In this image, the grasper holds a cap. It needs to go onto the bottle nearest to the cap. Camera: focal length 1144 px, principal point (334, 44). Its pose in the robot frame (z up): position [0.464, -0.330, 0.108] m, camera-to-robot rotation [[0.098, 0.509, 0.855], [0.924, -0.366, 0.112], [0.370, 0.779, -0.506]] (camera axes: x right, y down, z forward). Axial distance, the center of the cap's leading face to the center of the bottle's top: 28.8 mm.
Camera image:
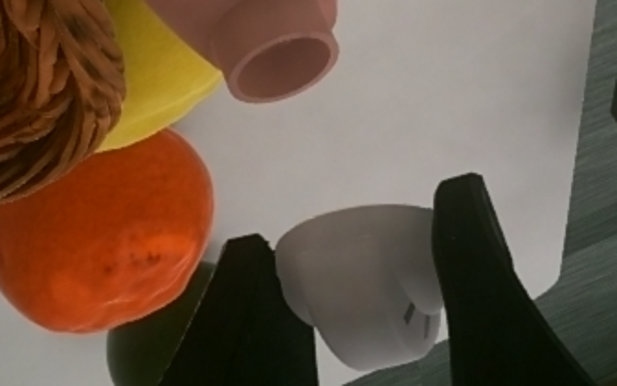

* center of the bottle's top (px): (284, 68)
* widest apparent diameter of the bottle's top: 120 px
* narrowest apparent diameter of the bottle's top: 60 px
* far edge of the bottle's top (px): (296, 95)
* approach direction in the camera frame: [-0.37, -0.78, 0.51]
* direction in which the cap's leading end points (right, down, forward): [-0.10, -0.85, 0.52]
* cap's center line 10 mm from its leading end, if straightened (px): (391, 296)
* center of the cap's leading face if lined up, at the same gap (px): (352, 222)
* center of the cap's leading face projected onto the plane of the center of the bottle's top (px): (299, 88)
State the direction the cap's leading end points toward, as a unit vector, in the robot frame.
[0.01, 0.27, -0.96]
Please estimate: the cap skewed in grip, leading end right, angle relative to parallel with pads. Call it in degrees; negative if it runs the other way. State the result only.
2.4
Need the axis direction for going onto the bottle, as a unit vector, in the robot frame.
[0.00, 0.00, -1.00]
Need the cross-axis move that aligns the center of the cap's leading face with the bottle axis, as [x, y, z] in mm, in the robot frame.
[-7.8, -1.6, 0.0]
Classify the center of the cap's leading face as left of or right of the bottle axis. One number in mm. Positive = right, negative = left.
1.0
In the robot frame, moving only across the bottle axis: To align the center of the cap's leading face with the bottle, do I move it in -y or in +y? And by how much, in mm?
1.6 mm -y
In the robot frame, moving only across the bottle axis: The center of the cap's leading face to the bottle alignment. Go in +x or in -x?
-x
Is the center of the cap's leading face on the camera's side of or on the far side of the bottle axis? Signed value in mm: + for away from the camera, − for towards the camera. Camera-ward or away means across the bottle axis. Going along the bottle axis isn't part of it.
7.9
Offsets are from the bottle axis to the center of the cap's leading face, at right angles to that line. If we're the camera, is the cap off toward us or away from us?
away from us
